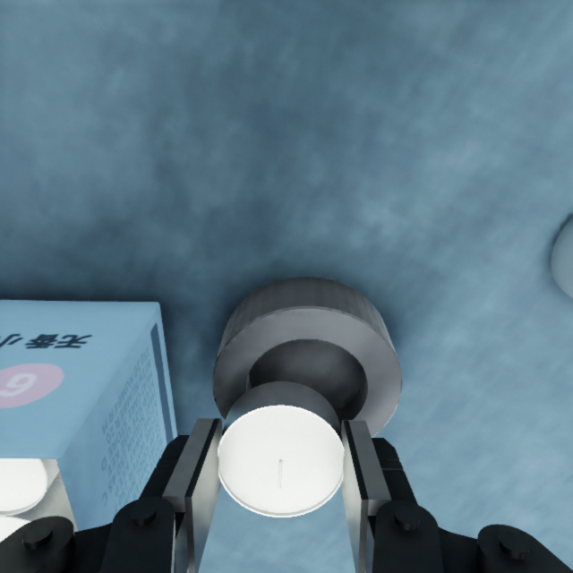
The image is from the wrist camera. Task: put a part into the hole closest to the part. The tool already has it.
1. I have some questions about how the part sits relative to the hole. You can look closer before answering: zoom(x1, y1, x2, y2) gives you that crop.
zoom(140, 270, 440, 570)
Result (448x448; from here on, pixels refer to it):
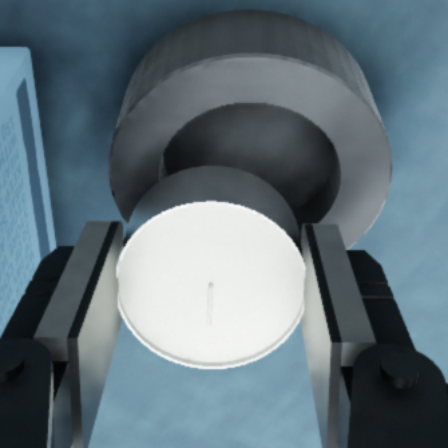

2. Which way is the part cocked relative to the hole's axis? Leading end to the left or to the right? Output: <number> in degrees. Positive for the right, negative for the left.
0

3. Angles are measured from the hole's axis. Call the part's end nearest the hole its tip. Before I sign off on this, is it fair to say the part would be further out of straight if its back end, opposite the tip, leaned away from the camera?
No

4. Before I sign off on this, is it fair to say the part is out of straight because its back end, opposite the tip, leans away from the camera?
No

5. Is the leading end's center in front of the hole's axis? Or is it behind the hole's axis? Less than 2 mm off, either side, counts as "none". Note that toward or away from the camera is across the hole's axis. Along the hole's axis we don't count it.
Behind

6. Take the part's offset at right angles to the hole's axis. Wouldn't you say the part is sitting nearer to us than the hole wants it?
No
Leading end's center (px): (213, 243)
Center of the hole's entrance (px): (249, 179)
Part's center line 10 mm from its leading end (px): (211, 272)
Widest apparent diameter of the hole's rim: 182 px
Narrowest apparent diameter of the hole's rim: 145 px
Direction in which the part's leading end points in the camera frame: [0.02, -0.25, 0.97]
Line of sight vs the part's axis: 34°
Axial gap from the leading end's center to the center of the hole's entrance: 5.9 mm
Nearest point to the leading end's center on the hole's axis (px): (250, 197)
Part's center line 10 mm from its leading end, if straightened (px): (211, 279)
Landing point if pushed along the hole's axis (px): (213, 224)
